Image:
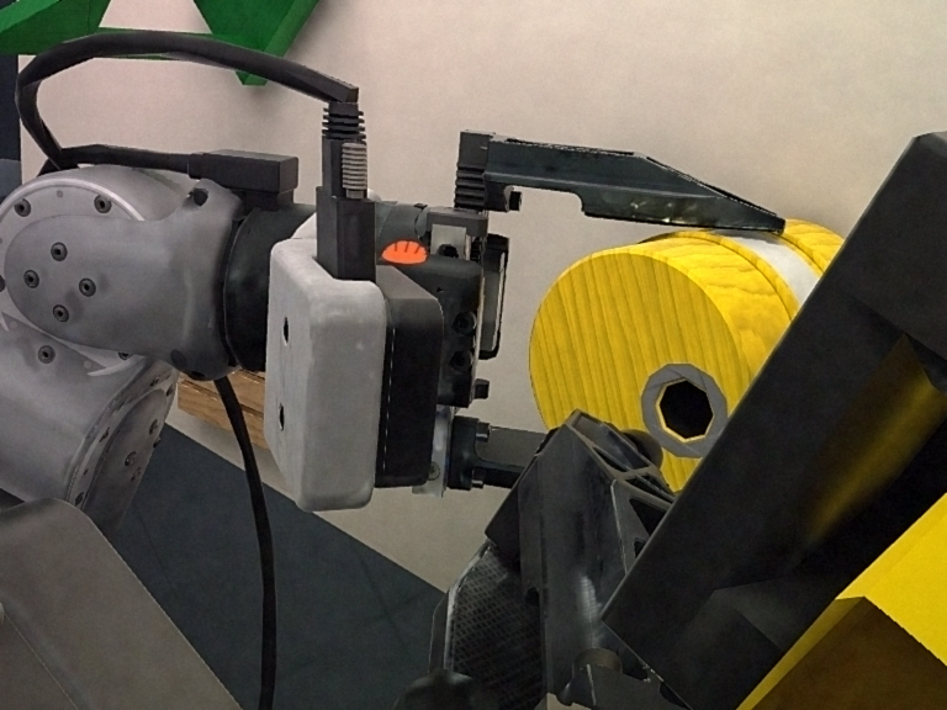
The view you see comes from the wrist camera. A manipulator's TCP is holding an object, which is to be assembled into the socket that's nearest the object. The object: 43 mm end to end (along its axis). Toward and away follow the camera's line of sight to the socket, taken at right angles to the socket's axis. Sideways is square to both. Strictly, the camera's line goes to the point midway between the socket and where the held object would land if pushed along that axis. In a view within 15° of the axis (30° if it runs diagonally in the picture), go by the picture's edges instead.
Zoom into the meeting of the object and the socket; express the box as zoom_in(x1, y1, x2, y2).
zoom_in(540, 270, 810, 540)
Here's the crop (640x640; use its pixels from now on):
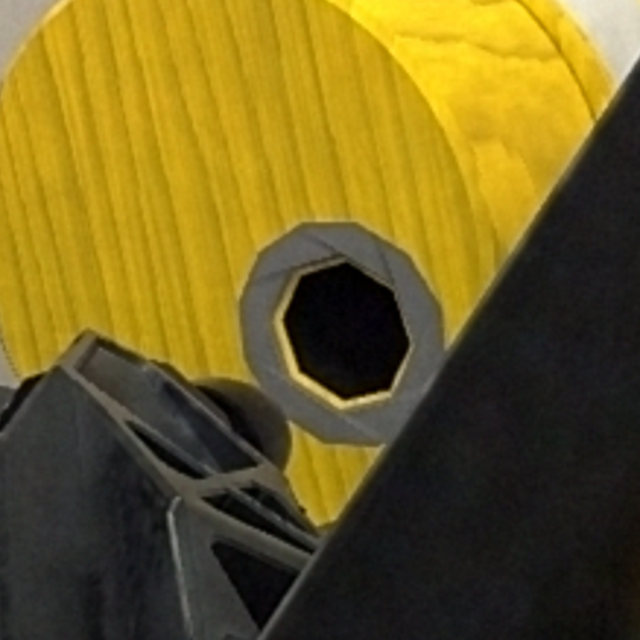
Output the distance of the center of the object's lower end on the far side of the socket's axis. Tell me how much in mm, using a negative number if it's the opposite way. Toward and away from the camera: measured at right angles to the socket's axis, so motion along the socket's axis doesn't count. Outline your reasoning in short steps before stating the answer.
Leading end at [242, 435], socket at [340, 334]
Gap along the axis ≈ 29.8 mm
Pushed straight in, it lands at [408, 354]
Its miss has a component of 52.0 px to the near side
Scale that way ≈ 9.08 px/mm
Offset = 52.0 / 9.08 = 5.7 mm
Final answer: -5.7
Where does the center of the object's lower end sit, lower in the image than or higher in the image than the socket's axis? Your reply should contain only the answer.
Lower
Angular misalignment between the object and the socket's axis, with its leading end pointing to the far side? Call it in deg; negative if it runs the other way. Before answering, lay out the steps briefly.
If it were straight, the object would be seen about 35° from end-on
It's seen about 31° from end-on
Its tail end leans 35 - 31 = 4° to the near side, so its leading end points to the far side
Final answer: 4
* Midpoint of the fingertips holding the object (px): [47, 462]
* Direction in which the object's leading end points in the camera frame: [0.60, -0.15, 0.78]
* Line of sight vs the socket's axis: 32°
